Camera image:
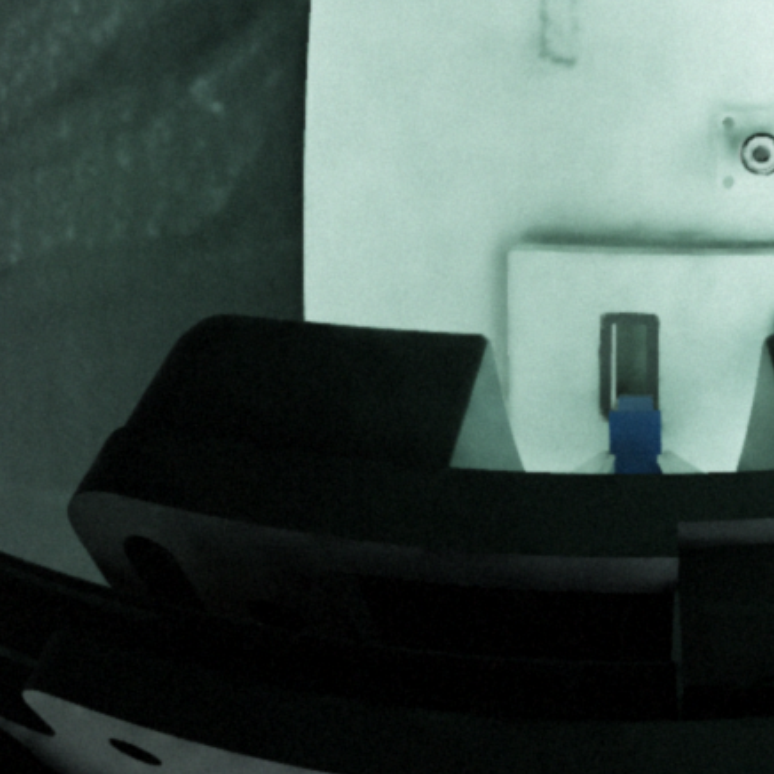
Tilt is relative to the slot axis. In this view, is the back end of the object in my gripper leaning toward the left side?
No
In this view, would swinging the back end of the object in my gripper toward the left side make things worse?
No
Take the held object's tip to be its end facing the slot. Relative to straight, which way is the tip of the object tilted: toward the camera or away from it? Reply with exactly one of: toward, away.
toward
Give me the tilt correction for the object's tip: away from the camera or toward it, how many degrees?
Away from the camera, 6°
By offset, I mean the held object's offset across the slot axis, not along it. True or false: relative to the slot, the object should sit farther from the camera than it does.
False
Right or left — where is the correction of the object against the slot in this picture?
Left
